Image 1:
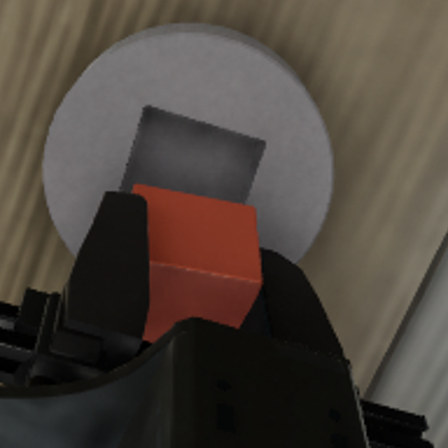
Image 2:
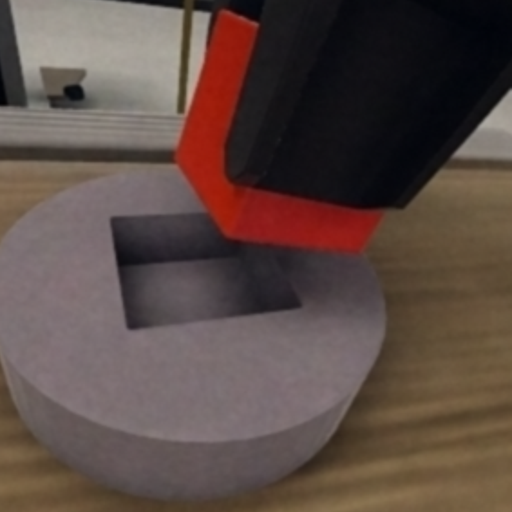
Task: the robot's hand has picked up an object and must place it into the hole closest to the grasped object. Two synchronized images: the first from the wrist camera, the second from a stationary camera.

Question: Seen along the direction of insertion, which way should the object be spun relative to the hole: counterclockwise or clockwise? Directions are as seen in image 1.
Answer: It should be spun clockwise.
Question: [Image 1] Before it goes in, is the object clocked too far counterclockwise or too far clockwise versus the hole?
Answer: counterclockwise
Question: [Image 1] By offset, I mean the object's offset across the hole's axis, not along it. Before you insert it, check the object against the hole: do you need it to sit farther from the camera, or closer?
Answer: Closer
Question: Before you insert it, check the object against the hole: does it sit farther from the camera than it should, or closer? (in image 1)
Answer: Farther
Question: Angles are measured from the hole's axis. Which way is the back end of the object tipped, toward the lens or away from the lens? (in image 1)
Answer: Away from the lens
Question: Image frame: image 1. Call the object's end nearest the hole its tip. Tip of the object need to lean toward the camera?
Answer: No
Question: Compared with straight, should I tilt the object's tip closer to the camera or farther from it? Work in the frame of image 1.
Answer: Farther from the camera.
